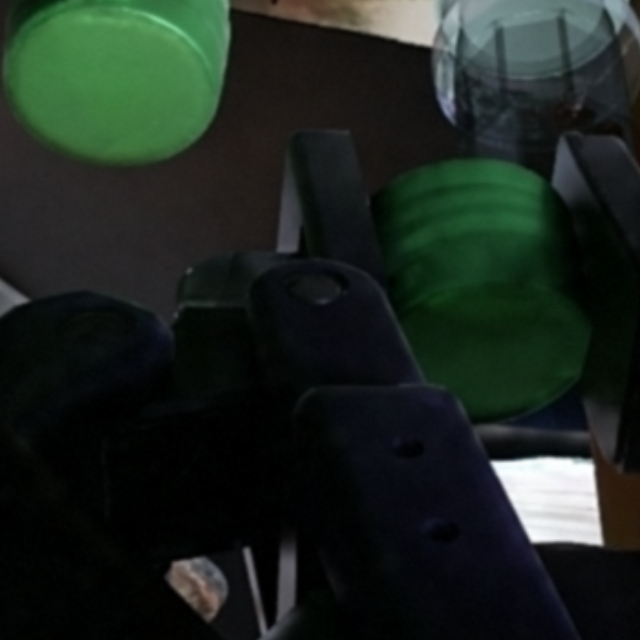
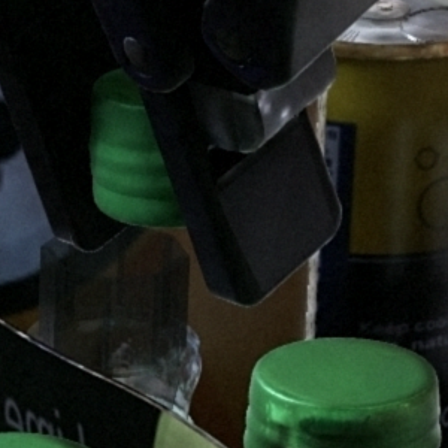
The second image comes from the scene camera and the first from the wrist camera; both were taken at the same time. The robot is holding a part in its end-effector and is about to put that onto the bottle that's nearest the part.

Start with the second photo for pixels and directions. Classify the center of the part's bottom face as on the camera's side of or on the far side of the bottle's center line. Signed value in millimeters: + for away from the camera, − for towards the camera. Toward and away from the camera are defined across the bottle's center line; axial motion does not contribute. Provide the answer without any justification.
-4.9
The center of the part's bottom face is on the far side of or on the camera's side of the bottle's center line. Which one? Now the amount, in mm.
4.9 mm to the camera's side
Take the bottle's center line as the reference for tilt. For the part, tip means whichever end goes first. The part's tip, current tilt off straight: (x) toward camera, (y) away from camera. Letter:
x
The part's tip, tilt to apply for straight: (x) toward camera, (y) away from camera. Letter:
y
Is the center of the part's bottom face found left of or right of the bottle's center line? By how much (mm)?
9.7 mm right
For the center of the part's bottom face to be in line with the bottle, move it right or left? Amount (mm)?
9.7 mm left
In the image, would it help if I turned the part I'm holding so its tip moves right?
No
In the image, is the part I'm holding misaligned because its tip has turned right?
Yes
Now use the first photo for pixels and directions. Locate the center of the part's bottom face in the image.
(456, 236)
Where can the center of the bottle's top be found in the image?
(548, 158)
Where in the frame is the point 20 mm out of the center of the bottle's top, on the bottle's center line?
(563, 290)
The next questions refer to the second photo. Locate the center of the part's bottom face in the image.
(185, 200)
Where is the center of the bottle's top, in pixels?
(114, 251)
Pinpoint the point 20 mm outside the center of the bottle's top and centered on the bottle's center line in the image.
(118, 119)
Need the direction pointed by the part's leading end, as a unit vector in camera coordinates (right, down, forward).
[0.03, 0.94, 0.33]
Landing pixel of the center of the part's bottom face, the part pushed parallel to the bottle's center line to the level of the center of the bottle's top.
(183, 267)
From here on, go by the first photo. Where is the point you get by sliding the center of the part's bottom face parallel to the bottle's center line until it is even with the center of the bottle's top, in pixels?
(453, 172)
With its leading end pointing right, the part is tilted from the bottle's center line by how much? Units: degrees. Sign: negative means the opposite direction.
-5
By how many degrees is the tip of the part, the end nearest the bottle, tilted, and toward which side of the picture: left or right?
5° to the left
